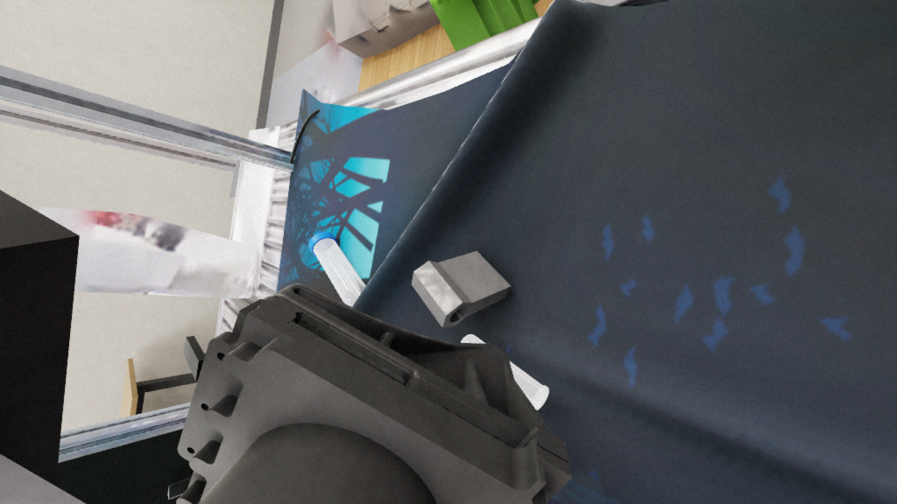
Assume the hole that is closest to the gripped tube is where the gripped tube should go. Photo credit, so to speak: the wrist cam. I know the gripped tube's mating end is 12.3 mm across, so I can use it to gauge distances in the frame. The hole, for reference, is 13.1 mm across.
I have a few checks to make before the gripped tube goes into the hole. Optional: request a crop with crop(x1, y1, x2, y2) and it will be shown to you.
crop(380, 290, 530, 440)
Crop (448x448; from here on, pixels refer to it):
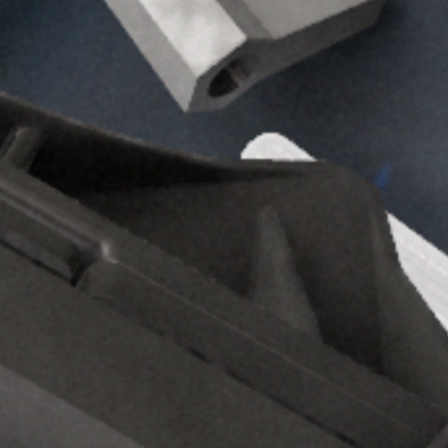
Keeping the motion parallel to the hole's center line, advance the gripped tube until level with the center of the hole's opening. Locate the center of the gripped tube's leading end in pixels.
(207, 96)
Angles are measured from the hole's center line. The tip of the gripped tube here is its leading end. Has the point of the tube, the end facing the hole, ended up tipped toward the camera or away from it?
Toward the camera
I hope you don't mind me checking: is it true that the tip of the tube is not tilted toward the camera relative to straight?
No
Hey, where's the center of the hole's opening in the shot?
(233, 76)
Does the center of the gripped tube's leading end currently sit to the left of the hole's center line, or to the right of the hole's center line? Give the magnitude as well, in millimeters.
left, 6.8 mm
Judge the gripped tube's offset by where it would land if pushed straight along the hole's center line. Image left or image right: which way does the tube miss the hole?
Image left
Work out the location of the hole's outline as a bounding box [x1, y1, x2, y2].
[207, 54, 258, 97]
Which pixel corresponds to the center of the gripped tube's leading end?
(245, 148)
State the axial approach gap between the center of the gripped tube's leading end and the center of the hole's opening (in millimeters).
13.7 mm
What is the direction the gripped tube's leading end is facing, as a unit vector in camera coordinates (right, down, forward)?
[-0.81, -0.54, 0.23]
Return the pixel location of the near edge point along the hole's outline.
(226, 65)
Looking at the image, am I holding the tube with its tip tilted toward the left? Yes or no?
Yes
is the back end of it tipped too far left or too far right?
right
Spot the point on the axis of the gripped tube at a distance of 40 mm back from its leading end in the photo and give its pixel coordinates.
(419, 277)
